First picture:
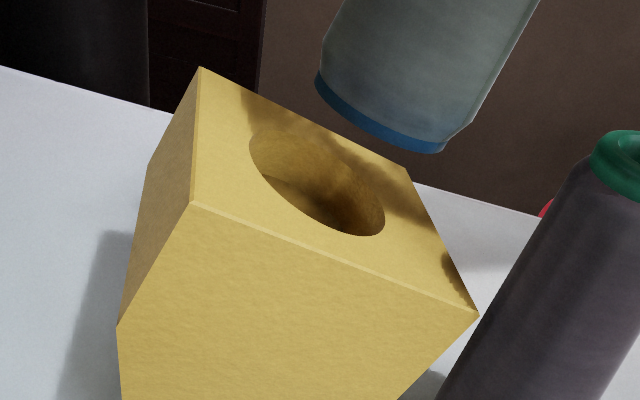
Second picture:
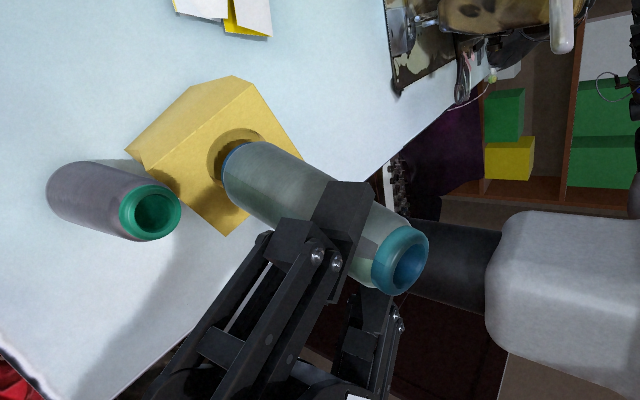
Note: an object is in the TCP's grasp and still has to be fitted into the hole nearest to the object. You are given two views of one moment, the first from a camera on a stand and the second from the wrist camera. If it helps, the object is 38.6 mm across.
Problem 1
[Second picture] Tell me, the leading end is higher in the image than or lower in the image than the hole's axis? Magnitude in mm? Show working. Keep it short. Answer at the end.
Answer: Leading end at (250, 172), hole at (240, 160)
Gap along the axis ≈ 24.8 mm
Pushed straight in, it lands at (235, 157)
Its miss has a component of 3.9 px up in the image
Scale that way ≈ 1.5 px/mm
Offset = 3.9 / 1.5 = 2.6 mm
Answer: Higher, 2.6 mm
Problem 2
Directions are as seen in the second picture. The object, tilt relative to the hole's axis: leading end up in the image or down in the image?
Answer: Down
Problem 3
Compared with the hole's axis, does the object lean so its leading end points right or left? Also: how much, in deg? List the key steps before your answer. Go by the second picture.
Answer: Leading end at (250, 172)
50 mm back along its center line: (302, 203)
If it were straight, that would be at (293, 213)
The difference has a component of 11.0 px right
At about 2.07 px/mm, that's 11.0 / 2.07 = 5.3 mm
Its tail end leans asin(5.3 / 50) = 6° that way, so its leading end points left
Answer: Left, 6°
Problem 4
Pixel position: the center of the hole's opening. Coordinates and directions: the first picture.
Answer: (319, 180)
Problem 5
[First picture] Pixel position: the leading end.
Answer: (380, 110)
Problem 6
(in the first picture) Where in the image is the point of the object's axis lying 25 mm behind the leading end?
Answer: (434, 12)
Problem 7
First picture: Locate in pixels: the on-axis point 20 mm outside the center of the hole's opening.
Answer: (362, 118)
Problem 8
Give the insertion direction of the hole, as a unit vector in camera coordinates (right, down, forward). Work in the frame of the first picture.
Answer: [-0.53, 0.74, 0.42]
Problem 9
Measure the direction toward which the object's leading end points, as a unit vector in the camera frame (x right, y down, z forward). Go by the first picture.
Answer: [-0.42, 0.77, 0.47]
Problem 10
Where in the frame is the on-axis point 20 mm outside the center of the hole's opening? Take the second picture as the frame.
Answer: (252, 172)
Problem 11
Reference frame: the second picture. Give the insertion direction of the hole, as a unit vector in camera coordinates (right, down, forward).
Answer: [-0.54, -0.43, 0.73]
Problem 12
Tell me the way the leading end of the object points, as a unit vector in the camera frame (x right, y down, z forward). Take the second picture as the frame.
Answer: [-0.62, -0.34, 0.70]
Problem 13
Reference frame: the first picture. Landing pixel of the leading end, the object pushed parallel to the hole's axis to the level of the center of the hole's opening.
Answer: (324, 188)
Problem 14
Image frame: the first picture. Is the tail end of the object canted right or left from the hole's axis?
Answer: Left
